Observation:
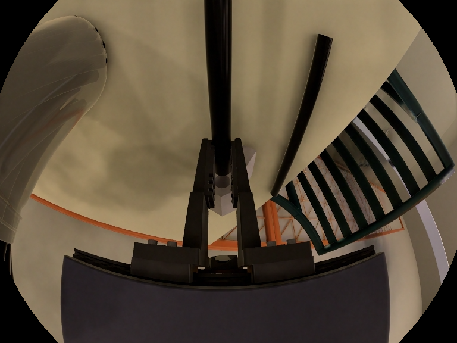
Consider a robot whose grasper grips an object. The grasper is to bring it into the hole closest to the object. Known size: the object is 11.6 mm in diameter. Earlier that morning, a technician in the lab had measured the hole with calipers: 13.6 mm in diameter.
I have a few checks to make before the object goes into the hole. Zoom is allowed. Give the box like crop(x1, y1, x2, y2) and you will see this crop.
crop(190, 110, 290, 210)
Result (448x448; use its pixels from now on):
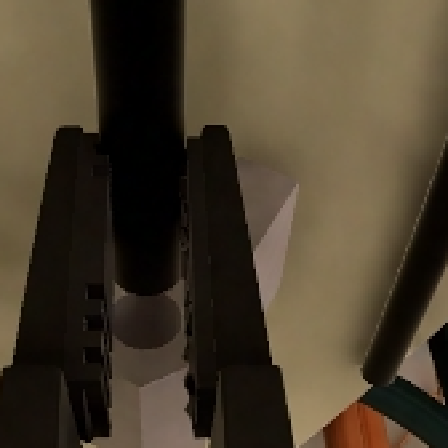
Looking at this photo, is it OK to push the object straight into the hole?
No. Move the object 4.1 mm further from the camera. Then slide it straight in.
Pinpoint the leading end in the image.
[146, 268]
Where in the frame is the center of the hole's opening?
[145, 318]
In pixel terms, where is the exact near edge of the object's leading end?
[147, 296]
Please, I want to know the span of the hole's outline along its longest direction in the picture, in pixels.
73
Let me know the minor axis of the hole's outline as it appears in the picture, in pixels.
60
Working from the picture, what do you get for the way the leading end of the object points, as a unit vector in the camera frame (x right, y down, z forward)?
[0.00, 0.65, 0.76]
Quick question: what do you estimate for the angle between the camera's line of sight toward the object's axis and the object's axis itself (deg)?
41
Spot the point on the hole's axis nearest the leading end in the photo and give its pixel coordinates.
[143, 248]
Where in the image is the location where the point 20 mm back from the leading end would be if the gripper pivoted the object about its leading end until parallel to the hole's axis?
[144, 176]
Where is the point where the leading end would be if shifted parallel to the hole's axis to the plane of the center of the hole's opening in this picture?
[148, 337]
